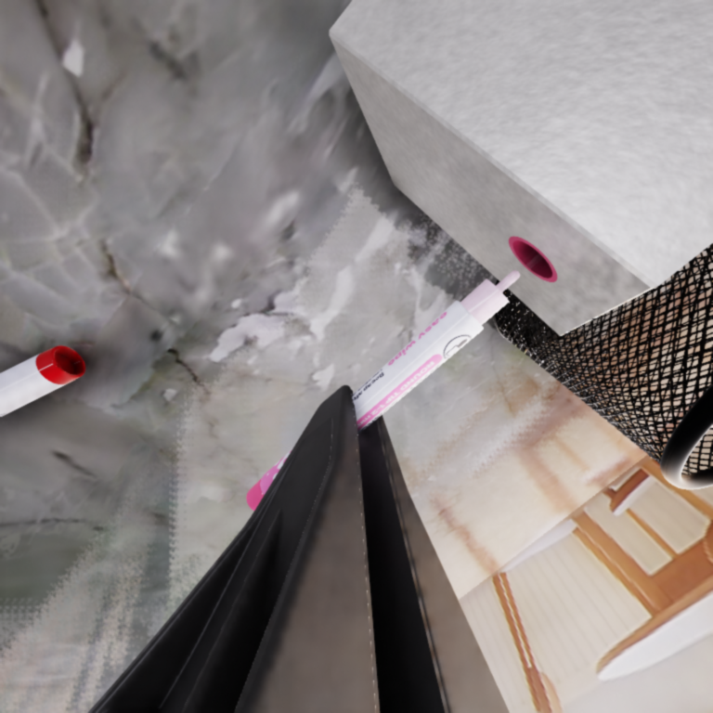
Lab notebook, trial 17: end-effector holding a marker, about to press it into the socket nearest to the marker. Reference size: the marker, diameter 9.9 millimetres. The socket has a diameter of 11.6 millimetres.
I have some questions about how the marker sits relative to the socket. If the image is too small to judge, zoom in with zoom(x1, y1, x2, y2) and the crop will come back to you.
zoom(390, 150, 590, 350)
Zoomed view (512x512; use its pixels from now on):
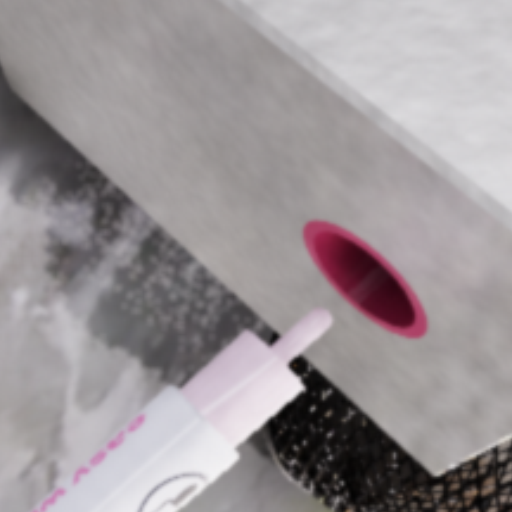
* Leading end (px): (329, 311)
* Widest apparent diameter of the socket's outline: 132 px
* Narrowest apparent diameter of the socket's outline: 46 px
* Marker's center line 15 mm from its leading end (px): (200, 423)
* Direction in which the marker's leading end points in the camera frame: [0.68, -0.65, -0.32]
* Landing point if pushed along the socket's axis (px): (357, 286)
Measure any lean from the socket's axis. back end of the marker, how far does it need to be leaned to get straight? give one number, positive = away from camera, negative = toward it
-6°
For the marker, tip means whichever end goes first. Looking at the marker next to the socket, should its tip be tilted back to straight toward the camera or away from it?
Its tip should be tilted back away from the camera.
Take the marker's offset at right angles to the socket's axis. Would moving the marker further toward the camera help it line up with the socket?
Yes
